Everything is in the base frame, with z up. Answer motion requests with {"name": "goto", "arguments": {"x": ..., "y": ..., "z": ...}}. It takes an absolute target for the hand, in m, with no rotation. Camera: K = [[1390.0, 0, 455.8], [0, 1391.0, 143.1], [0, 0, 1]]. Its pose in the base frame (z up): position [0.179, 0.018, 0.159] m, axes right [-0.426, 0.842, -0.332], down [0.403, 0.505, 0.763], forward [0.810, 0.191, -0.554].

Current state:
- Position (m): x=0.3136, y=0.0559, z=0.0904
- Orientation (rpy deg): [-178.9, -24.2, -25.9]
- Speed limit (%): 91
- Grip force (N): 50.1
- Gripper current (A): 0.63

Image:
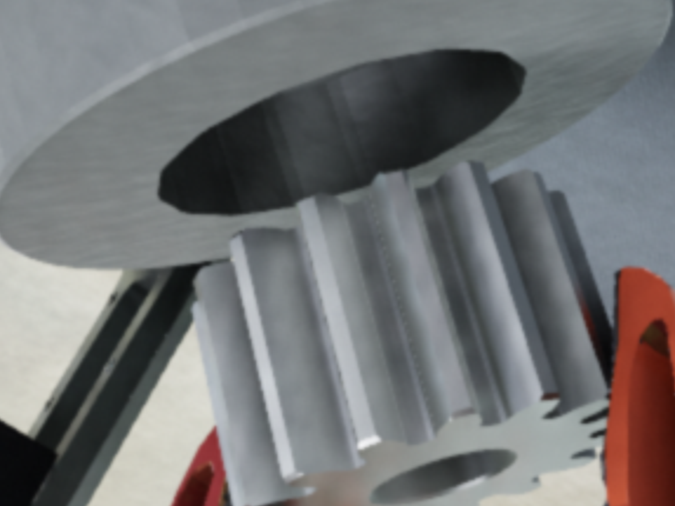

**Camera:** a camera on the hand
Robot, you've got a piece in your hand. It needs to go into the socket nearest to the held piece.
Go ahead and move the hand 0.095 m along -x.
{"name": "goto", "arguments": {"x": 0.2186, "y": 0.0559, "z": 0.0904}}
